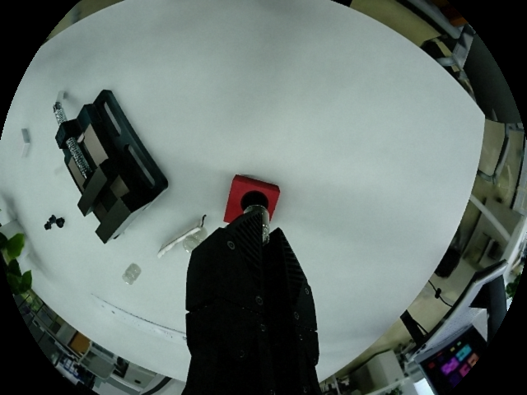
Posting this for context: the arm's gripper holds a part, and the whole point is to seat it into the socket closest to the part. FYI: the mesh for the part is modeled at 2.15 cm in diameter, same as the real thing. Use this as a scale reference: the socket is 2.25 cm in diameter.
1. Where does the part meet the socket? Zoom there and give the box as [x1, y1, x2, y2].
[220, 160, 320, 260]
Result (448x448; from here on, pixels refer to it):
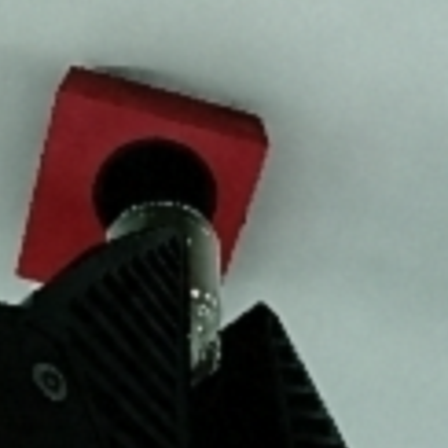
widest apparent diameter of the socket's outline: 109 px
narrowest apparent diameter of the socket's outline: 100 px
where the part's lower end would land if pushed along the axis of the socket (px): (164, 212)
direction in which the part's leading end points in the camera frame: [-0.01, -0.55, 0.84]
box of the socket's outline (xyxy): [100, 145, 209, 246]
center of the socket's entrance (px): (154, 197)
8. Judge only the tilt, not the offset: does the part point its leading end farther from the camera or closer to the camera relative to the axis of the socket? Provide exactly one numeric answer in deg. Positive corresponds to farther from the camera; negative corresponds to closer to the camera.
-13.5
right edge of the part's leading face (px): (218, 251)
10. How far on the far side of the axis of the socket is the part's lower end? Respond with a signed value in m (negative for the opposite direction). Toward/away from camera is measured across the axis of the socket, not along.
0.0033
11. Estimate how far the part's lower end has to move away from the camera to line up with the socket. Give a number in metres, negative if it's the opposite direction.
-0.0033
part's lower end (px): (162, 247)
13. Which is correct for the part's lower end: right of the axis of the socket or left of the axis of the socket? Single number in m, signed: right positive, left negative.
0.0021
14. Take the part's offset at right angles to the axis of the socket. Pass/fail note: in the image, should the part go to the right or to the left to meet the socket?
To the left
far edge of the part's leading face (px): (158, 290)
